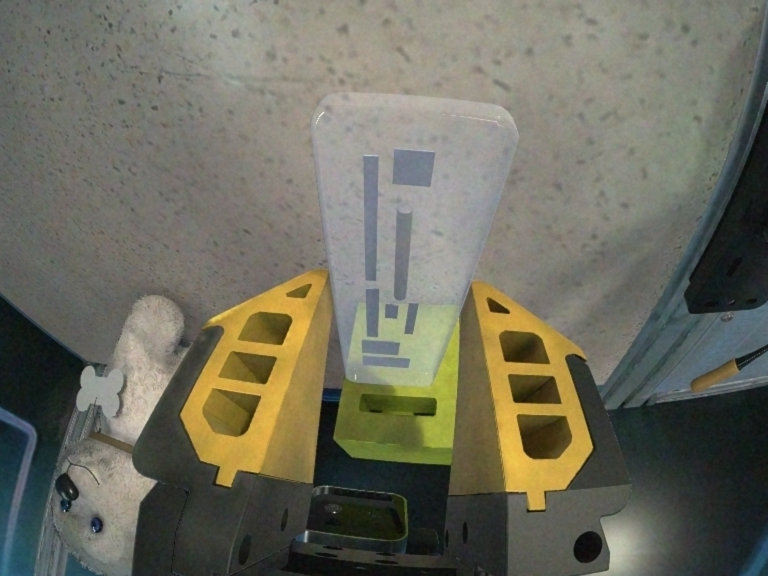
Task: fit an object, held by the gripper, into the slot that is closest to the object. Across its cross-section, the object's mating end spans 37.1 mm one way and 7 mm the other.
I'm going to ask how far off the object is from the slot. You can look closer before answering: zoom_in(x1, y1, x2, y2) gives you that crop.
zoom_in(220, 50, 590, 420)
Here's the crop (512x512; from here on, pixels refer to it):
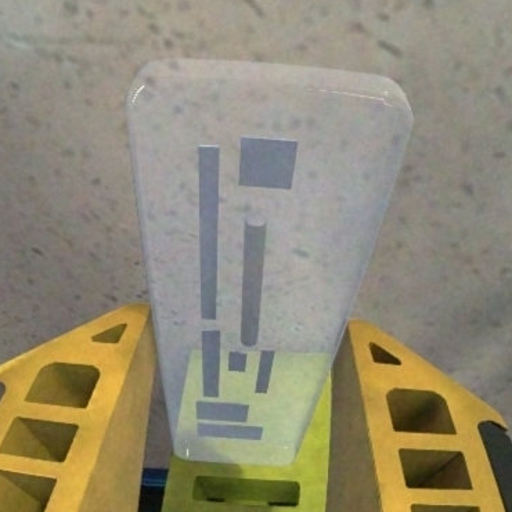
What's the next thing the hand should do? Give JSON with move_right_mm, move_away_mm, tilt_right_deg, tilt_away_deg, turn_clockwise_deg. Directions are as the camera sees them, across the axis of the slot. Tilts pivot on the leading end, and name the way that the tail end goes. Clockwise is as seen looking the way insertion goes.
{"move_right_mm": 0.3, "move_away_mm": 0.2, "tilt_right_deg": -8, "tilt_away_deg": 4, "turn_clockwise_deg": 3}
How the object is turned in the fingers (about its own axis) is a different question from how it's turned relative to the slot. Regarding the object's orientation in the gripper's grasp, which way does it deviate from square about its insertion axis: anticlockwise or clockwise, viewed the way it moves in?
Anticlockwise
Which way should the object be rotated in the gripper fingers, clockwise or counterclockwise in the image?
Clockwise
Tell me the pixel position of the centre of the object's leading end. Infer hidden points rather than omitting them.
(234, 454)
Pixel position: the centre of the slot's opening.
(245, 491)
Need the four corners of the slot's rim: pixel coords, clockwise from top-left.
(194, 475), (300, 481), (299, 507), (191, 500)
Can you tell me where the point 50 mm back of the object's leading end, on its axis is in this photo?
(242, 375)
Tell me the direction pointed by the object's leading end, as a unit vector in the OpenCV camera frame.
[-0.02, 0.57, 0.82]
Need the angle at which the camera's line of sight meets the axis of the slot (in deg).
19.4°
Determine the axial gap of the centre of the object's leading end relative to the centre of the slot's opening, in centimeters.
3.67 cm
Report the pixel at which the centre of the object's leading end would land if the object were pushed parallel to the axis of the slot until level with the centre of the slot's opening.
(245, 492)
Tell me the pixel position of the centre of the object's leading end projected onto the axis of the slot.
(235, 454)
